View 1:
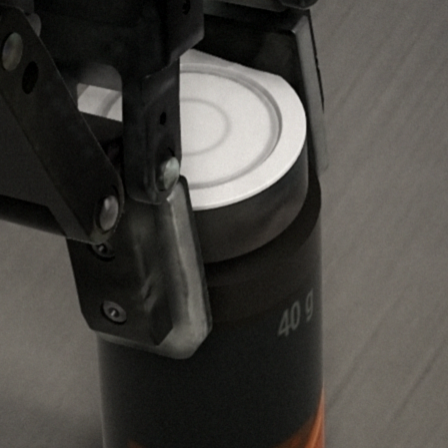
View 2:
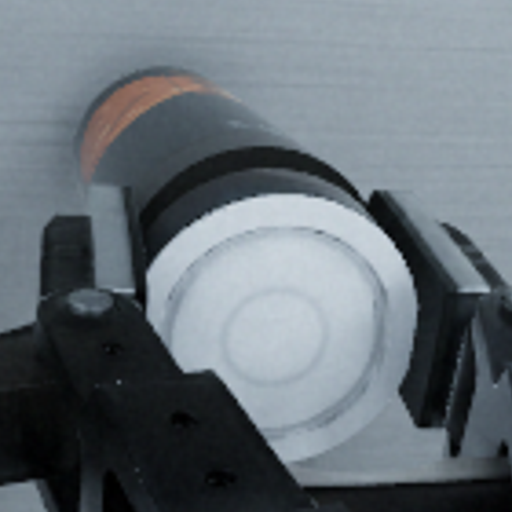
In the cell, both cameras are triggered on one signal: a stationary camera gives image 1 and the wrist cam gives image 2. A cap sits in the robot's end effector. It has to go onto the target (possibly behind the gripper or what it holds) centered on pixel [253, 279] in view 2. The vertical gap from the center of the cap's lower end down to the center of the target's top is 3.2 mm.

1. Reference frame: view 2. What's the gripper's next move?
Swing the cap's tail end 4° right and 2° toward the top of the picture, pivoting on its leading end. Shift the cap 2.4 mm toward the top of the picture. Then slide it straight on.
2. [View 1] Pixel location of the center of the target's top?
[203, 198]
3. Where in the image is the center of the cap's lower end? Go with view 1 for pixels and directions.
[189, 182]
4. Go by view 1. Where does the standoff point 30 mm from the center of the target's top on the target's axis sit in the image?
[197, 75]
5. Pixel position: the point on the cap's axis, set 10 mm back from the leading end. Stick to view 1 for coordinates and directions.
[186, 139]
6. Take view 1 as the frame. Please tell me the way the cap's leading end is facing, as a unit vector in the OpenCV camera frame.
[0.06, 0.76, 0.65]
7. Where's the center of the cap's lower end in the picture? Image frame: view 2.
[260, 302]
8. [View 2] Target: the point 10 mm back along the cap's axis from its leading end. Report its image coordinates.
[272, 330]
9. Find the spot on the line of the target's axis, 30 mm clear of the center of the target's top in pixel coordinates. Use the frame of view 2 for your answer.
[310, 359]
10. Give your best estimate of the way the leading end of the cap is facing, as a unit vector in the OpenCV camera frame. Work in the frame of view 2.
[0.00, -0.19, 0.98]
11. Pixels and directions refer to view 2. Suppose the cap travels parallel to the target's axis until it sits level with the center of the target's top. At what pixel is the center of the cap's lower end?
[254, 294]
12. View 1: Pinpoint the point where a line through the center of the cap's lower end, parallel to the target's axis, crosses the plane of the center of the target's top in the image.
[190, 195]
